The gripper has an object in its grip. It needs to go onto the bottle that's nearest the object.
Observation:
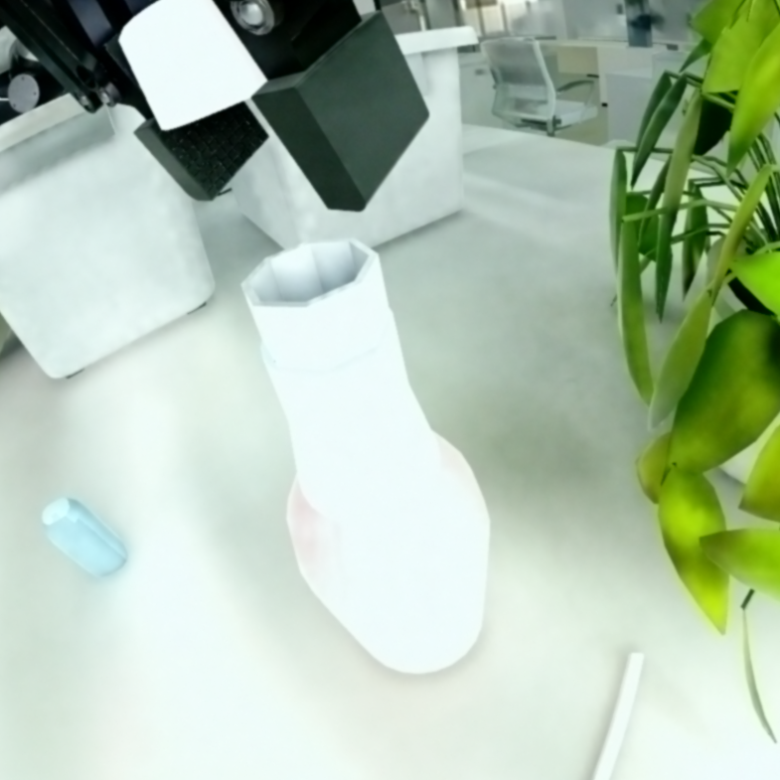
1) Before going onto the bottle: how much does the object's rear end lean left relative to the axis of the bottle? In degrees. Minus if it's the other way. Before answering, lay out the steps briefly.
Leading end at (252, 84)
10 mm back along its center line: (227, 25)
If it were straight, that would be at (236, 22)
The difference has a component of 9.0 px left
At about 6.9 px/mm, that's 9.0 / 6.9 = 1.3 mm
Its rear end leans asin(1.3 / 10) = 7° that way, so its leading end points right
Answer: 7

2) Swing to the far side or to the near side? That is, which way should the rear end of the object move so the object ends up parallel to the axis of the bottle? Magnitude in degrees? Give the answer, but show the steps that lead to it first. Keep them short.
If it were straight, the object would be seen about 89° from end-on
It's seen about 85° from end-on
Its rear end leans 89 - 85 = 4° to the near side, so its leading end points to the far side
Answer: far side, 4 deg

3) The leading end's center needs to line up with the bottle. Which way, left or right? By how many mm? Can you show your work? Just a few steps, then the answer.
Leading end at (252, 84), bottle at (307, 268)
Gap along the axis ≈ 32.3 mm
Pushed straight on, it lands at (305, 270)
Its miss has a component of 2.7 px left
Scale that way ≈ 5.77 px/mm
Offset = 2.7 / 5.77 = 0.5 mm
Answer: right, 0.5 mm
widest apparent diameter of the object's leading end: 202 px
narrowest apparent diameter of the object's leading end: 18 px
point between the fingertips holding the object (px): (283, 147)
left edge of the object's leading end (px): (163, 126)
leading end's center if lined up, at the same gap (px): (255, 83)
